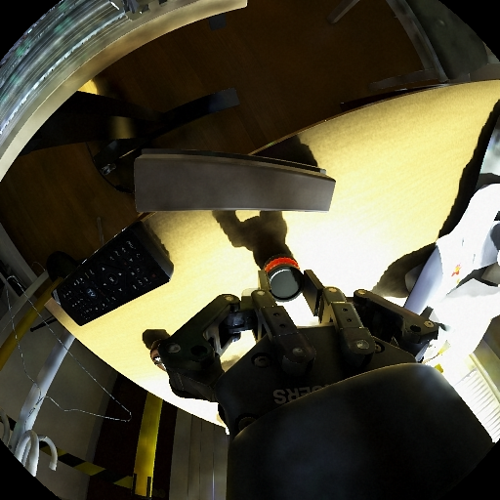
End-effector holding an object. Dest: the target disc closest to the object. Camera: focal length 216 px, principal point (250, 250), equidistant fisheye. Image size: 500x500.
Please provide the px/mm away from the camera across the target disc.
0.9
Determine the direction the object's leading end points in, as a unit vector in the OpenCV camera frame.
[-0.03, -0.30, 0.95]
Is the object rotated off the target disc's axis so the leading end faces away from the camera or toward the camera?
Away
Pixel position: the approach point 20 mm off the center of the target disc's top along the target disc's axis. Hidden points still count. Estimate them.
(287, 292)
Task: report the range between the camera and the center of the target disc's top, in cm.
18.3 cm
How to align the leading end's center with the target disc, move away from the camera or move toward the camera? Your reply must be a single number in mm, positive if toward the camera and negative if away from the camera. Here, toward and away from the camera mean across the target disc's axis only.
-2
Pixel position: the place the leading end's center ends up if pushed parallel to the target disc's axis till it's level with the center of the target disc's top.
(281, 274)
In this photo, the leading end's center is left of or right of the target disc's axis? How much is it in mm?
0 mm
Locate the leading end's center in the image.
(284, 281)
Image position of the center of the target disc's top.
(282, 276)
